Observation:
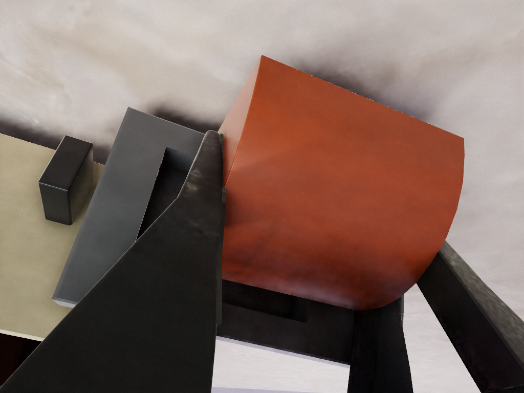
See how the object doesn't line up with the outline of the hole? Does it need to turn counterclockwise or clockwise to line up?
clockwise
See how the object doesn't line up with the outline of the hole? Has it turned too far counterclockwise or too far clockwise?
counterclockwise
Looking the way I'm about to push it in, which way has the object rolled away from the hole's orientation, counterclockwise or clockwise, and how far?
Counterclockwise, 2°.
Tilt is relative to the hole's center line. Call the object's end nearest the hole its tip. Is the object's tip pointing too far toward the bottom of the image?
No
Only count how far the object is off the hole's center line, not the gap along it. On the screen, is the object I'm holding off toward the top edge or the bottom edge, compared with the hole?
top
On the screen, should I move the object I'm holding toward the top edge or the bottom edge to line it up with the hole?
bottom
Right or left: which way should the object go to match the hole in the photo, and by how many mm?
Left, 13 mm
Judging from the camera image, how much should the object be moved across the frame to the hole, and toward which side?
13 mm toward the left
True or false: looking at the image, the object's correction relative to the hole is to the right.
False
